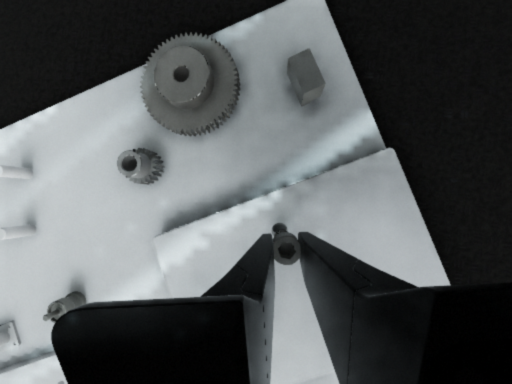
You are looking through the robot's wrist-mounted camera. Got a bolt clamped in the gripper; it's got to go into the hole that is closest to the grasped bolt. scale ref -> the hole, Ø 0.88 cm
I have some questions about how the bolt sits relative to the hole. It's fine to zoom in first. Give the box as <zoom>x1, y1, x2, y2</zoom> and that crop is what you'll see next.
<zoom>220, 190, 320, 290</zoom>
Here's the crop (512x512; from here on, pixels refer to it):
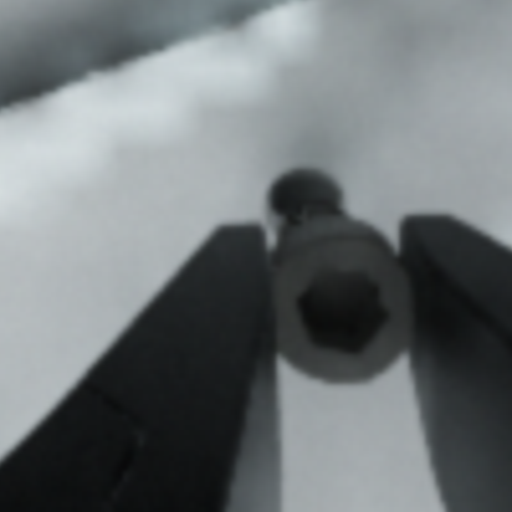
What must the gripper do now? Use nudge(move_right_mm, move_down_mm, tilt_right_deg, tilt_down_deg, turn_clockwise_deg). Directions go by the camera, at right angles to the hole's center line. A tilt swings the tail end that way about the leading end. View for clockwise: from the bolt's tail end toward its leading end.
nudge(-1.0, -2.0, -4, -3, 0)
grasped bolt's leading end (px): (314, 236)
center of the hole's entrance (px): (305, 208)
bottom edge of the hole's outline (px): (305, 248)
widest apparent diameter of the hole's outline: 82 px
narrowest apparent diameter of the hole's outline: 79 px
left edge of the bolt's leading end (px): (275, 236)
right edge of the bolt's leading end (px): (354, 236)
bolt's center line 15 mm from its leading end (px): (327, 270)
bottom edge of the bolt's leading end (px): (314, 275)
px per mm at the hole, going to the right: 9.0
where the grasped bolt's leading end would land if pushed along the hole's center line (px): (314, 226)
